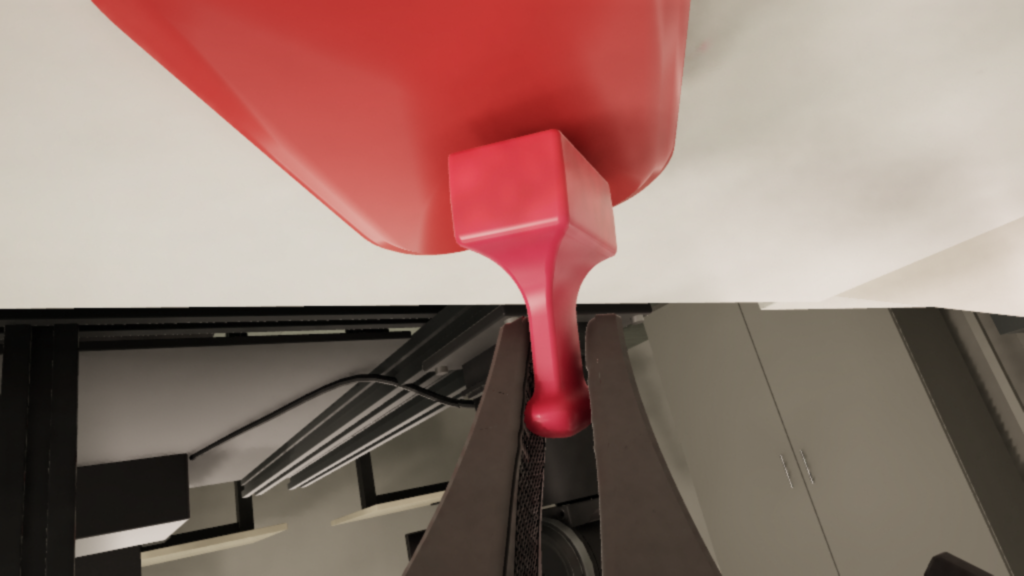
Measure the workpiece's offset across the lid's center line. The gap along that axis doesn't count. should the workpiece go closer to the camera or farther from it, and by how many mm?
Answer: closer to the camera, 12.8 mm
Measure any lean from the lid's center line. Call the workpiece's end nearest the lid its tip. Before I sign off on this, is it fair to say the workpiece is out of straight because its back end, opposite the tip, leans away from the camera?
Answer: Yes
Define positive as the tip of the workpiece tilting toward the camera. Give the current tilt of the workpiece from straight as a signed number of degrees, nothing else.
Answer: 12
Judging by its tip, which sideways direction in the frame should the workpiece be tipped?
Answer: Left
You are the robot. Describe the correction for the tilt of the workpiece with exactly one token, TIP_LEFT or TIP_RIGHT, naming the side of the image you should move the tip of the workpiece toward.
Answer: TIP_LEFT
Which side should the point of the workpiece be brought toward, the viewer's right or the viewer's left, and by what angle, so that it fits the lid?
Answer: The viewer's left, 8°
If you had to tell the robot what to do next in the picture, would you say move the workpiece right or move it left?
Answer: I'd say move it left.
